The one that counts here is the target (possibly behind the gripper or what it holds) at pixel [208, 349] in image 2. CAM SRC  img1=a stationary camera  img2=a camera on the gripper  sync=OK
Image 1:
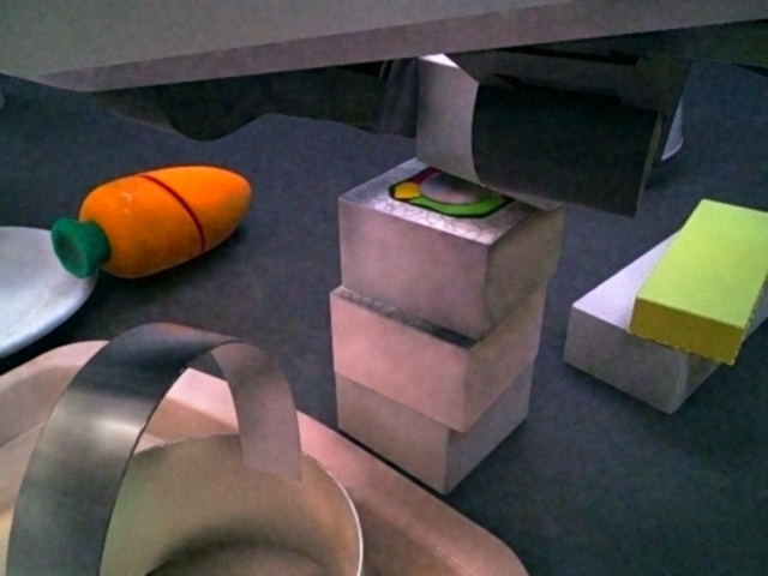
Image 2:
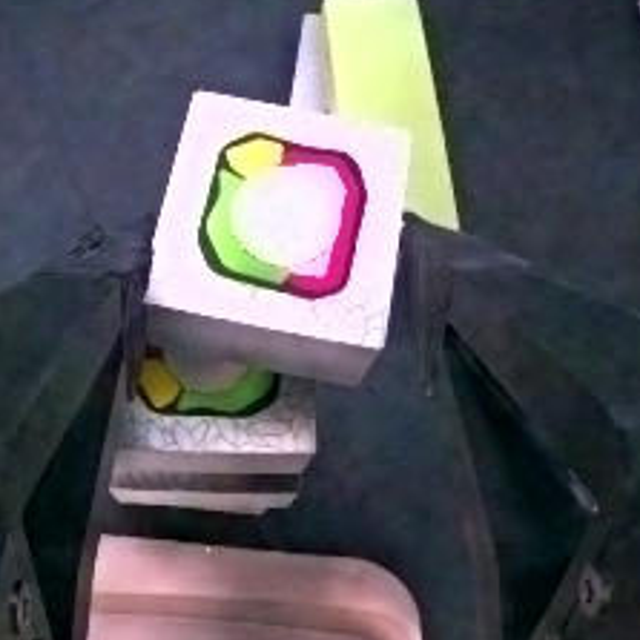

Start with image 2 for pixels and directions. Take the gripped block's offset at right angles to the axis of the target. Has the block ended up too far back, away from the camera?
Yes
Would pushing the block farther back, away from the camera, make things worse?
Yes
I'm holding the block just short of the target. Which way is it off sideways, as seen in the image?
Right.
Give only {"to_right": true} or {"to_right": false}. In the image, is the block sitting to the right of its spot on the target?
{"to_right": true}
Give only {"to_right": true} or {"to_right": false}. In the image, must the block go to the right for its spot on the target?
{"to_right": false}
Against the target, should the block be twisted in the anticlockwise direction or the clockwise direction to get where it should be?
anticlockwise
